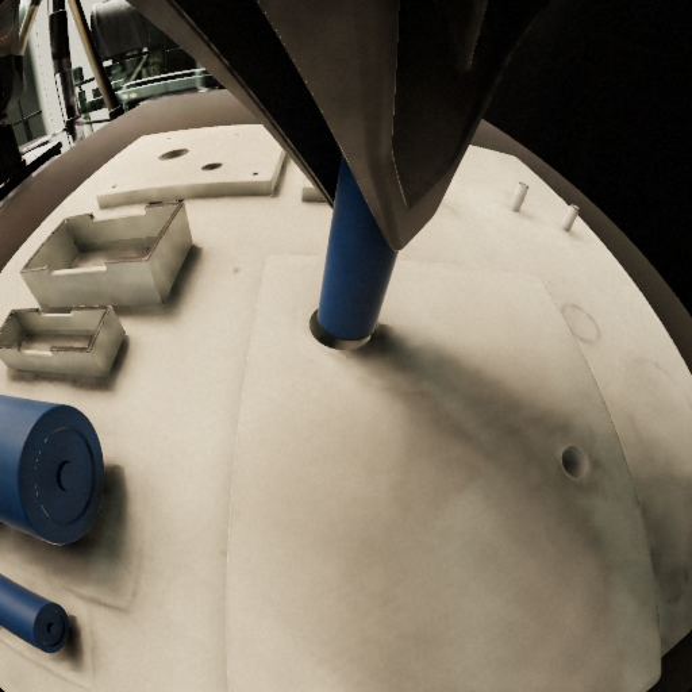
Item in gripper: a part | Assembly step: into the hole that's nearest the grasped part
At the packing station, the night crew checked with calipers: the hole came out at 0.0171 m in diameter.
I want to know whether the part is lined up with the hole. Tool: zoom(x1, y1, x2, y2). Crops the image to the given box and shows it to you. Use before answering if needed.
zoom(260, 150, 460, 350)
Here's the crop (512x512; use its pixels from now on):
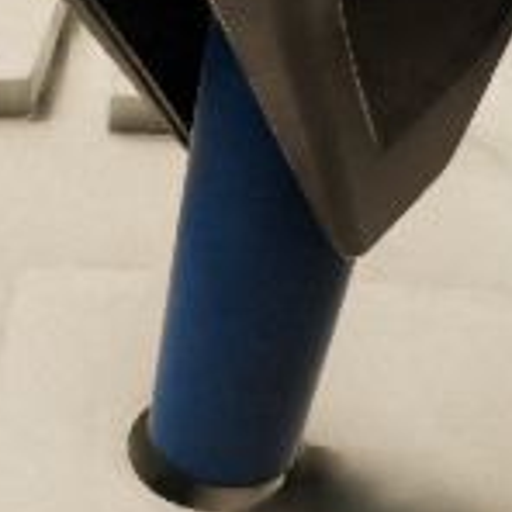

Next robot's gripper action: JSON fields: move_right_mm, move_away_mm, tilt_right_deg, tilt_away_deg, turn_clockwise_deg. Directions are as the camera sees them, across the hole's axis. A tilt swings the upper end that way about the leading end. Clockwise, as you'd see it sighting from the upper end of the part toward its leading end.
{"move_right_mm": -1.2, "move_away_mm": 0.9, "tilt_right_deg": -3, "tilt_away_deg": -5, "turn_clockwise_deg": 0}

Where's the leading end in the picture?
(222,437)

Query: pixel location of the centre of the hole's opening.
(209,446)

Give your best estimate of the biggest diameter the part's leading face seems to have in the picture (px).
151 px

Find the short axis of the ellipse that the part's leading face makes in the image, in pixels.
102 px

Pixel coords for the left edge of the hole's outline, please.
(128,435)

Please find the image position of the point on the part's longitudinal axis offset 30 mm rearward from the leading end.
(282,173)

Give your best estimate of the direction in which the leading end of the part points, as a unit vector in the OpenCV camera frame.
[-0.16, 0.67, 0.73]

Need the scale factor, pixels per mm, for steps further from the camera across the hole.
7.0

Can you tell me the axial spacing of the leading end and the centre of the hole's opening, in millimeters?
2.7 mm

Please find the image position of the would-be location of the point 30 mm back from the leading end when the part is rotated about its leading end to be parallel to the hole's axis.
(258,182)

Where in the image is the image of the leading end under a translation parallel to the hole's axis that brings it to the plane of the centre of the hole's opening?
(220,454)

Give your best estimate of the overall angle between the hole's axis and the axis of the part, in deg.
6°
